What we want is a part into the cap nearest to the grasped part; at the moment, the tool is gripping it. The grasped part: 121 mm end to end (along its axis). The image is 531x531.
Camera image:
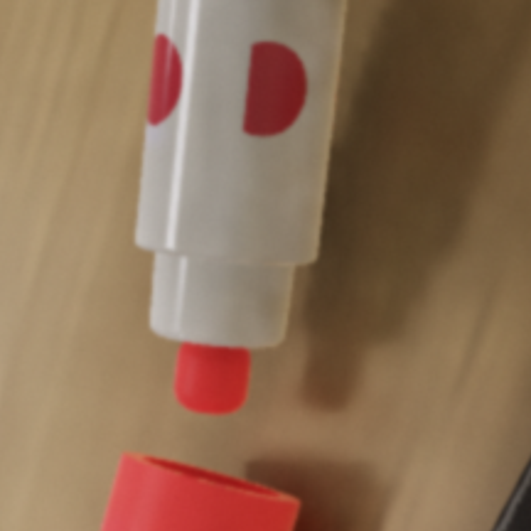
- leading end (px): [208, 411]
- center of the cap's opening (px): [210, 476]
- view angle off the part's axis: 80 degrees
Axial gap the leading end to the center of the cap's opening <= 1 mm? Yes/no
no
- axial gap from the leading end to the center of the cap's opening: 6 mm
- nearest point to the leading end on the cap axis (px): [227, 416]
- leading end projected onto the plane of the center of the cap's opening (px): [191, 470]
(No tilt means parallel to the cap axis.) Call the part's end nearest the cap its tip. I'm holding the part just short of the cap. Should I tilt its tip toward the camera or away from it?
Toward the camera.
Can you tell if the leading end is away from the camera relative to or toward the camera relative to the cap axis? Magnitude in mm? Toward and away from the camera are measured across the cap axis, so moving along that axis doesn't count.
Hard to tell from this view: somewhere between 7 mm toward and 7 mm away. I'd look again from closer, or from another side.
